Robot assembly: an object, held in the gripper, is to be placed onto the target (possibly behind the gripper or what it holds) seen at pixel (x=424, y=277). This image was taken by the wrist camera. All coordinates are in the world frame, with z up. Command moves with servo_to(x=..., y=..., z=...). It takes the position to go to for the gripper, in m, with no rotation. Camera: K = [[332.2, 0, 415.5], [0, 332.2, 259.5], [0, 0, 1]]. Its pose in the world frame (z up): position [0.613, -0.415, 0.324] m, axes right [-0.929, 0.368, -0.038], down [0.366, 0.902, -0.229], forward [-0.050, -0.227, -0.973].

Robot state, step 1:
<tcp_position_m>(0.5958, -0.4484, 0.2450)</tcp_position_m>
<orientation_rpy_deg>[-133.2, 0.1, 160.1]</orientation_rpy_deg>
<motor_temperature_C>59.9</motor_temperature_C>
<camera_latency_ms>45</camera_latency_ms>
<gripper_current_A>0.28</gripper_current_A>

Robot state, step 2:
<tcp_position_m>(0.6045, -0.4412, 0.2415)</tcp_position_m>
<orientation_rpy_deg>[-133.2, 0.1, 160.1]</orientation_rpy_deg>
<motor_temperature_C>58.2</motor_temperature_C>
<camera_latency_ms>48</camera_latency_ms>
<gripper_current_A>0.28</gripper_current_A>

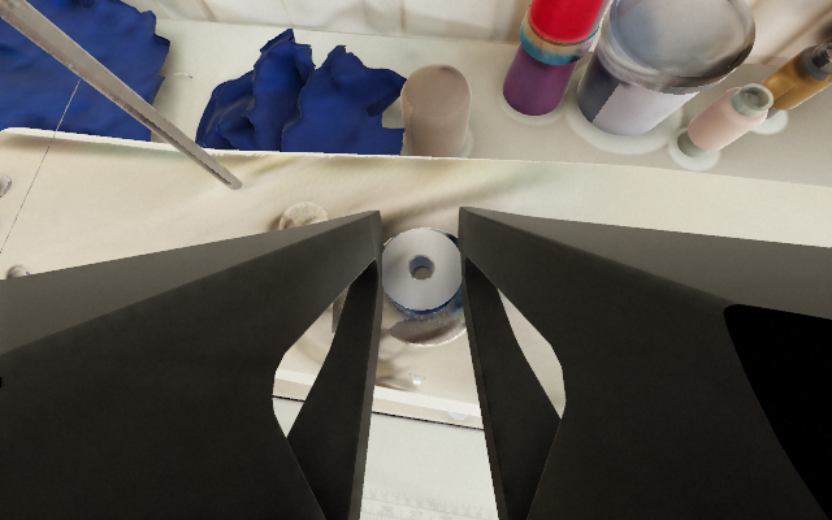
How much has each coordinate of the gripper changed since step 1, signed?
(0.0087, 0.0072, -0.0035)
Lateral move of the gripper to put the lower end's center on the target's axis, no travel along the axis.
servo_to(x=0.6039, y=-0.4408, z=0.2415)
